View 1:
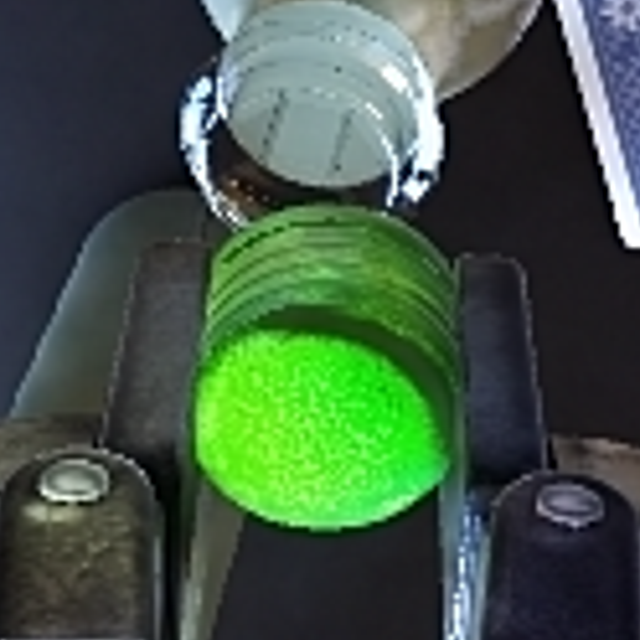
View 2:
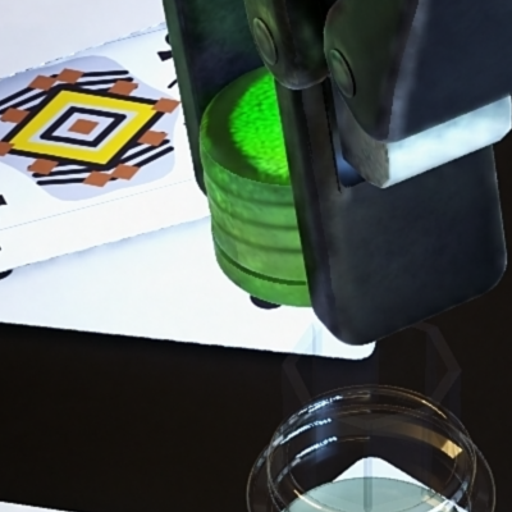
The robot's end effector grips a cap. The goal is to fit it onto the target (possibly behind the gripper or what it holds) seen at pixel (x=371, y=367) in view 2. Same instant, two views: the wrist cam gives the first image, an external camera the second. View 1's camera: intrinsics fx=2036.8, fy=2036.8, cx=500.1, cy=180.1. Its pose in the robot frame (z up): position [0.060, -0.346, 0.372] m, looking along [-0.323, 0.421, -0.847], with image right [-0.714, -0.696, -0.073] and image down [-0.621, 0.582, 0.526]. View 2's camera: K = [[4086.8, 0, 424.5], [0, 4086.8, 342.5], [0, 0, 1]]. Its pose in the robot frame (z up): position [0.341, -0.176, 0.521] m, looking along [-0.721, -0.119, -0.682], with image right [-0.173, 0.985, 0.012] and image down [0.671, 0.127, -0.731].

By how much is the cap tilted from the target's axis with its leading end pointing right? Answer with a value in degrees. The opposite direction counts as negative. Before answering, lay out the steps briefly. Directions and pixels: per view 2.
Leading end at (327, 239)
10 mm back along its center line: (317, 168)
If it were straight, that would be at (327, 172)
The difference has a component of 9.4 px left
At about 8.92 px/mm, that's 9.4 / 8.92 = 1.1 mm
Its rear end leans asin(1.1 / 10) = 6° that way, so its leading end points right
Final answer: 6

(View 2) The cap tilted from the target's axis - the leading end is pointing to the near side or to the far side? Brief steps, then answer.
If it were straight, the cap would be seen about 48° from end-on
It's seen about 53° from end-on
Its rear end leans 53 - 48 = 5° to the far side, so its leading end points to the near side
Final answer: near side

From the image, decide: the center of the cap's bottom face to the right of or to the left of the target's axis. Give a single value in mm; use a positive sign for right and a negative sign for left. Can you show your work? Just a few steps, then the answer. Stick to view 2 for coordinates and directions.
Leading end at (327, 239), target at (371, 367)
Gap along the axis ≈ 14.9 mm
Pushed straight on, it lands at (328, 335)
Its miss has a component of 43.5 px left
Scale that way ≈ 8.64 px/mm
Offset = 43.5 / 8.64 = 5.0 mm
Final answer: -5.0

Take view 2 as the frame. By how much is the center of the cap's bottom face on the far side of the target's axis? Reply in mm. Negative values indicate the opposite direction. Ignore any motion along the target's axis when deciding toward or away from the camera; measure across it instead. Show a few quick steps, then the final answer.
View 2: leading end at (327, 239), target at (371, 367)
View 1: leading end at (329, 316), target at (281, 239)
Let g be the gap along the axis, d the offset away from view 2's camera, and s the offset to the right in view 2
s ≈ -5.0 mm
In view 2 it looks 14.5 mm out along the axis: 0.73 g + 0.69 d + 0.01 s = 14.5
In view 1 it looks 6.6 mm across the axis (right is positive): 0.96 d - 0.28 s = 6.6
Solving: g = 14.8 mm, d = 5.4 mm
Final answer: 5.4
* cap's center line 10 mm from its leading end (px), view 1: (327, 375)
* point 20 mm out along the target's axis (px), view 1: (246, 354)
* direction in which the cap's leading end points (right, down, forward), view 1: [-0.05, -0.49, 0.87]
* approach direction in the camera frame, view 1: [0.07, -0.53, 0.85]
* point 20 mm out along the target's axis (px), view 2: (372, 237)
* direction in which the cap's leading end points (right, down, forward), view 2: [0.10, 0.78, 0.62]
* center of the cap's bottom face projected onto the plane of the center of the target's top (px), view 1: (350, 232)

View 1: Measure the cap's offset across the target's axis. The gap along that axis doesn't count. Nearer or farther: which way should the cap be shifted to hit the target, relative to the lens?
Farther

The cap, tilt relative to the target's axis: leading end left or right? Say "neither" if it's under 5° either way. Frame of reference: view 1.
left

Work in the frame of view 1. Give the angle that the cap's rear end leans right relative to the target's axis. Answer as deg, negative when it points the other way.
6
